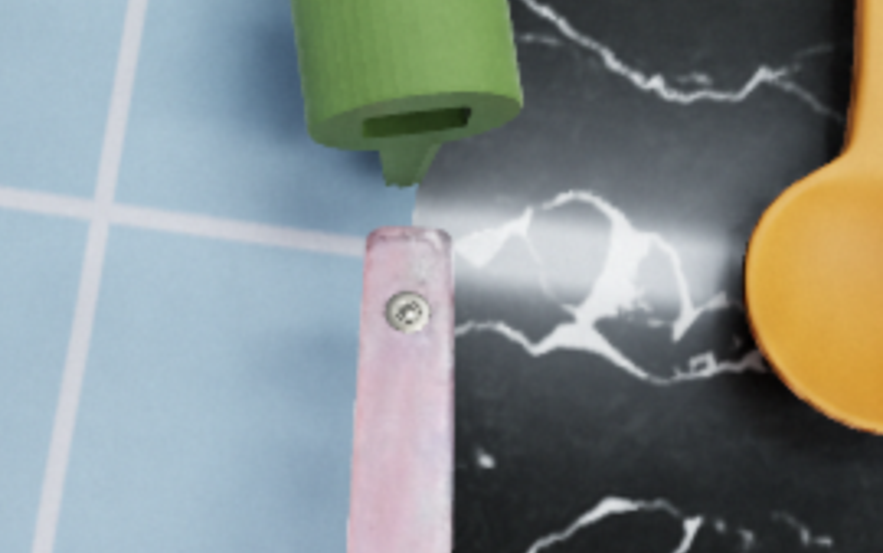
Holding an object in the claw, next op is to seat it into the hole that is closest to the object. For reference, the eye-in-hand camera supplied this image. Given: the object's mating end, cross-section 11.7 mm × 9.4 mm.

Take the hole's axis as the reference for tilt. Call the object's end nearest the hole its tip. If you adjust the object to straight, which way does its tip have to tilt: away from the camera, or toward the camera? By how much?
Toward the camera, 20 degrees
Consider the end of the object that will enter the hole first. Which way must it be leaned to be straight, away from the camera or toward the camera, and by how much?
Toward the camera, 20°
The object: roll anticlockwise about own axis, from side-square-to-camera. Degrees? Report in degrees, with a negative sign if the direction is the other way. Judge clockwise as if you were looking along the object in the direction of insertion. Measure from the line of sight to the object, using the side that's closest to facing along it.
0
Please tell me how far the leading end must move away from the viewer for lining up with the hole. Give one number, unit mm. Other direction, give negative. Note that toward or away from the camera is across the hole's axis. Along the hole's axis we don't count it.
0.4
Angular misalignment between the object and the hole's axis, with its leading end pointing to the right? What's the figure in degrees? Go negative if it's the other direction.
9
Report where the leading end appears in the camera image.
(410, 239)
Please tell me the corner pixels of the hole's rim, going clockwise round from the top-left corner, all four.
(362, 117), (474, 104), (466, 127), (361, 140)
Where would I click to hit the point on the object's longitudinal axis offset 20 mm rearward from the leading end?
(405, 384)
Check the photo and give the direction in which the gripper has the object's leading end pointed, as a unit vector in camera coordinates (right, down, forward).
[0.00, -0.88, 0.47]
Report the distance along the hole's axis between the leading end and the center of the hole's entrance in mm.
15.1 mm
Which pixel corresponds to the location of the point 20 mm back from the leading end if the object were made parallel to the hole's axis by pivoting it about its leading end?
(432, 395)
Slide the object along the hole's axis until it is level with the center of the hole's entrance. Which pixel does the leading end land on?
(394, 125)
